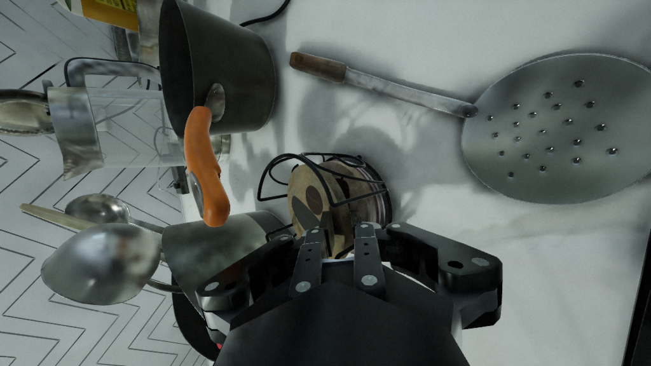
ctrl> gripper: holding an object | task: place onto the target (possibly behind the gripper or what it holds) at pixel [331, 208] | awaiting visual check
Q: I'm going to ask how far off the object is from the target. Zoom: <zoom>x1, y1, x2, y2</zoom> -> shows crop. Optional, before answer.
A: <zoom>250, 120, 440, 310</zoom>
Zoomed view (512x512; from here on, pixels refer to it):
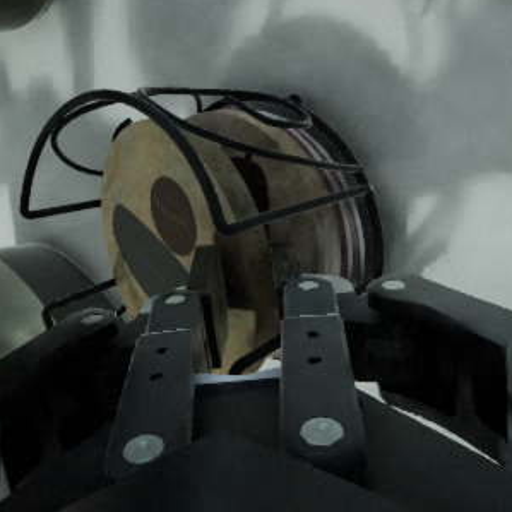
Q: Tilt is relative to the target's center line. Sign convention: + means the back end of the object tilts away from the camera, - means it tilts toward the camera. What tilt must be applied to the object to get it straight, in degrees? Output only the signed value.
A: -9
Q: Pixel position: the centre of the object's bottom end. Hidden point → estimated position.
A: [186, 250]
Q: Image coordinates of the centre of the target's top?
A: [219, 237]
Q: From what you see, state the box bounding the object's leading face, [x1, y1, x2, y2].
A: [120, 116, 278, 383]
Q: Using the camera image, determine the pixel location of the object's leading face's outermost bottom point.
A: [229, 383]
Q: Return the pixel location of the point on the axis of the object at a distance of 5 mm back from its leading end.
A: [174, 253]
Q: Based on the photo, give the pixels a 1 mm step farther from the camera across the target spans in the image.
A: 1.7
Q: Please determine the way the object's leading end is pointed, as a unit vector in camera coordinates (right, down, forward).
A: [0.81, -0.20, 0.56]
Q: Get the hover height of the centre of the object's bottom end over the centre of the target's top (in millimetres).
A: 18.0 mm
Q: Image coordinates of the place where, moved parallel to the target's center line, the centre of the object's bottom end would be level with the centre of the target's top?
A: [219, 238]
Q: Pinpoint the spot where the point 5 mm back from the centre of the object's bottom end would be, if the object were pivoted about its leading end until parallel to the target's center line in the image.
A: [175, 253]
